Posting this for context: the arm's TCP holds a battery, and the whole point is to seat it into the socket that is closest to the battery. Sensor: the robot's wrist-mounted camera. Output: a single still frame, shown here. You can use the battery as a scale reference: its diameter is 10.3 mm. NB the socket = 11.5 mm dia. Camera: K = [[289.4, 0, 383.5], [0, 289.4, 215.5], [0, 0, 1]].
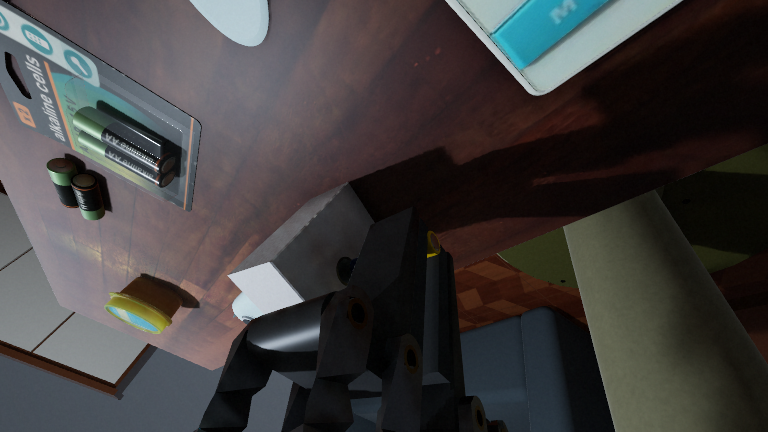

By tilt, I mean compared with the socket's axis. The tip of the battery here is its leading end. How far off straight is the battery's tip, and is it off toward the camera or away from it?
4°, toward the camera
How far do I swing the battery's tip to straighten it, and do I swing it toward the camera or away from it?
4°, away from the camera
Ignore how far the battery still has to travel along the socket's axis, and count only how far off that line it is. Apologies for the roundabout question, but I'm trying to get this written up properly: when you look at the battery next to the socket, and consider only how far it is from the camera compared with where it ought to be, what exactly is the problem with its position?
It's too far from the camera
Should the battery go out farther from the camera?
No
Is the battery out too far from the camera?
Yes
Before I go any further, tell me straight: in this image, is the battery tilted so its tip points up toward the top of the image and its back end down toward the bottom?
No
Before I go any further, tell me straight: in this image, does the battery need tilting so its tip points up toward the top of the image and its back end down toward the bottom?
Yes
